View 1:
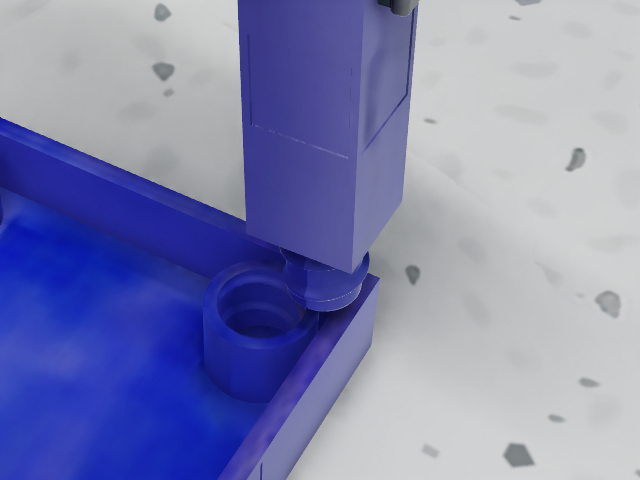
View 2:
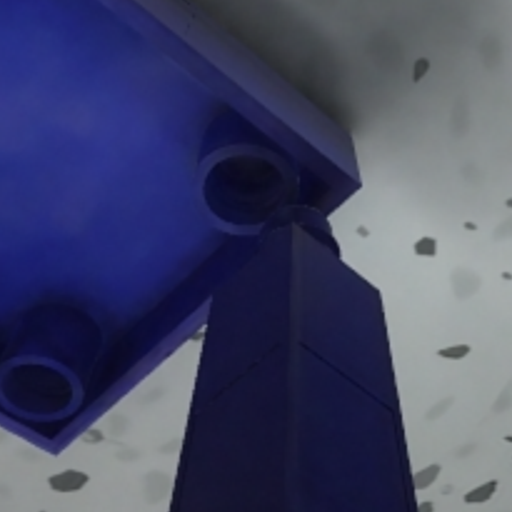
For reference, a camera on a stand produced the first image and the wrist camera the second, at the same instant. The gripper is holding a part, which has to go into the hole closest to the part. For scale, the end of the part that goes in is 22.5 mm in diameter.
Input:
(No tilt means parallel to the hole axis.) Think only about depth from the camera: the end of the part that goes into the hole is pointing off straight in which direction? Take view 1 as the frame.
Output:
Toward the camera
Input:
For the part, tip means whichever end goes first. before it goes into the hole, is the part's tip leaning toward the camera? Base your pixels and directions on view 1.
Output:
yes
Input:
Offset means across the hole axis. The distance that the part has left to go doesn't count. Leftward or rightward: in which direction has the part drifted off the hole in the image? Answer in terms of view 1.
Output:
Rightward
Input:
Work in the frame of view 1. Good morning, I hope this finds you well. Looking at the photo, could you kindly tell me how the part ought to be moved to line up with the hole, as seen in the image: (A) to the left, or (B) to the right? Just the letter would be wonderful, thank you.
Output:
A
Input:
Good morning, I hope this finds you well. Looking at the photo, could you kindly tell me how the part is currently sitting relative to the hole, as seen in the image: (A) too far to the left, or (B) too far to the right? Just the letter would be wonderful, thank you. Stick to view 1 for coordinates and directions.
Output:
B
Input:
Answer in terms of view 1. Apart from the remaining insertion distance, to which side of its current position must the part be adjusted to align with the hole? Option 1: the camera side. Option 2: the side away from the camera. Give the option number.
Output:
2
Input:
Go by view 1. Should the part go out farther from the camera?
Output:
Yes
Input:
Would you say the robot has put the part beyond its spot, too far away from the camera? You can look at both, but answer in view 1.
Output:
No
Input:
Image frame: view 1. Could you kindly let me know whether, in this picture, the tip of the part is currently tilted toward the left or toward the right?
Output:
The tip is tilted toward the right.
